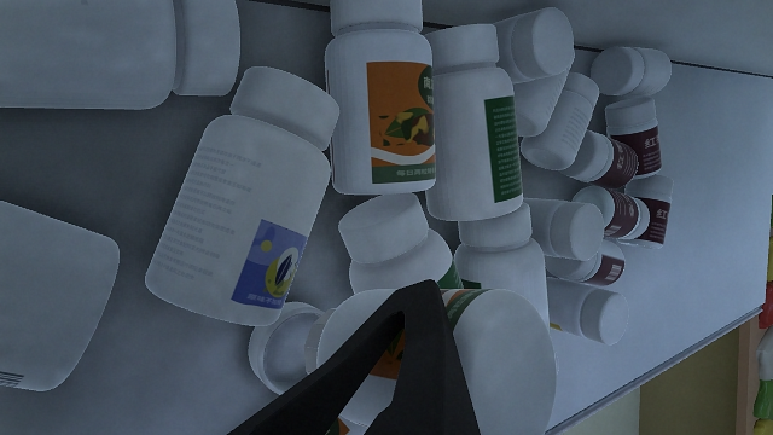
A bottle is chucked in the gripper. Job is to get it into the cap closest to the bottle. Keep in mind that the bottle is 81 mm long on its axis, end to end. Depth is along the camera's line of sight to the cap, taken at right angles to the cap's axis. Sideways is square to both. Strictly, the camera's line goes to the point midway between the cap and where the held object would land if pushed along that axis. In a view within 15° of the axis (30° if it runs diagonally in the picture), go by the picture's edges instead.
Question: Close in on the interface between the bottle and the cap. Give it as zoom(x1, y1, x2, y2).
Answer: zoom(110, 75, 470, 435)
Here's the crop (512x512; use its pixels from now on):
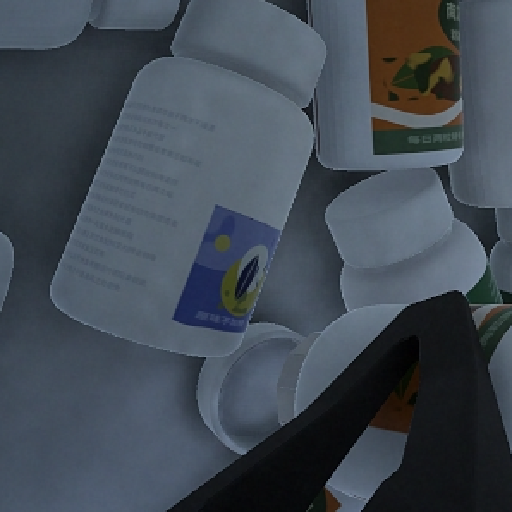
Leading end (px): x=329, y=391
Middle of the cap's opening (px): x=273, y=395
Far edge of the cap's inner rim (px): x=313, y=420
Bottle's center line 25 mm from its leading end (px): x=387, y=400
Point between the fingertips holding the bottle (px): x=493, y=378
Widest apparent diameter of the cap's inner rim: 120 px
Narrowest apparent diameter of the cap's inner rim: 96 px
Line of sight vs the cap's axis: 32 degrees
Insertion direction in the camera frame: [-0.58, -0.09, 0.81]
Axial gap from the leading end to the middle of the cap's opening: 29.2 mm
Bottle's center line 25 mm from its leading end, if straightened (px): x=379, y=422
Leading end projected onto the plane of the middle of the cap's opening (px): x=282, y=362
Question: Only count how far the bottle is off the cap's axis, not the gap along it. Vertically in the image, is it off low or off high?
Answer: High
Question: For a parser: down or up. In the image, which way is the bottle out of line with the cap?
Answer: up
